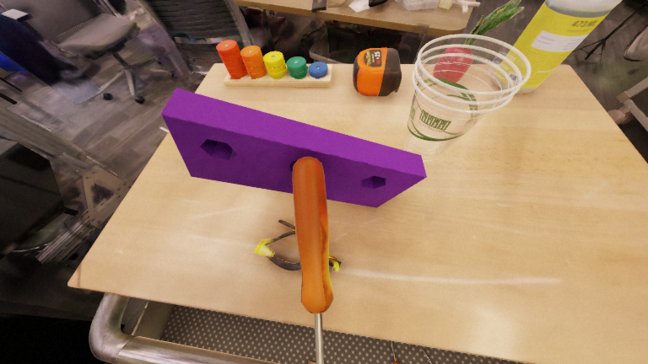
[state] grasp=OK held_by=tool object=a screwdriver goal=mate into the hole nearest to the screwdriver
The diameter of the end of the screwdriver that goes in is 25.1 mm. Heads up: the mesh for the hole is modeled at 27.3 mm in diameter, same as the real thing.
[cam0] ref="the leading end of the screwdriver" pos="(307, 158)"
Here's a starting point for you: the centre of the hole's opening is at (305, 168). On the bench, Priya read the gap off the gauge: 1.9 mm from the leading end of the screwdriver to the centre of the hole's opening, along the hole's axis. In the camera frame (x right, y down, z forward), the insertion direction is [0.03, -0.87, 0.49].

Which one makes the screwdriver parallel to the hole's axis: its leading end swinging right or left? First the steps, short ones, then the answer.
Leading end at (307, 158)
50 mm back along its center line: (311, 221)
If it were straight, that would be at (302, 217)
The difference has a component of 9.3 px right
At about 1.4 px/mm, that's 9.3 / 1.4 = 6.6 mm
Its rear end leans asin(6.6 / 50) = 8° that way, so its leading end points left
=> right
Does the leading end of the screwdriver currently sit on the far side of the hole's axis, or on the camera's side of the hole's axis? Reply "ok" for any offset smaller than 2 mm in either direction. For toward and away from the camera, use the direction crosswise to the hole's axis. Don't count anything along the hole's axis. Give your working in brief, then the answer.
Leading end at (307, 158), hole at (305, 168)
Gap along the axis ≈ 1.9 mm
Pushed straight in, it lands at (307, 156)
Its miss has a component of 12.4 px towards the camera
Scale that way ≈ 0.67 px/mm
Offset = 12.4 / 0.67 = 18.5 mm
=> camera's side
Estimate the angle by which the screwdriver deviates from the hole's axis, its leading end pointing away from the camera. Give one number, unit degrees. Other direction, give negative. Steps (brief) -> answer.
If it were straight, the screwdriver would be seen about 54° from end-on
It's seen about 71° from end-on
Its rear end leans 71 - 54 = 17° away from the camera, so its leading end points towards the camera
=> -17
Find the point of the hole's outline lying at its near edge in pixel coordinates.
(305, 159)
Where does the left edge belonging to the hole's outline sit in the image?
(289, 167)
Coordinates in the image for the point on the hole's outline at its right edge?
(320, 169)
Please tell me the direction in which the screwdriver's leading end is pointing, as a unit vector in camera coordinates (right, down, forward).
[-0.07, -0.98, 0.21]
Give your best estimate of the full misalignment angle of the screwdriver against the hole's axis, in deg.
18°
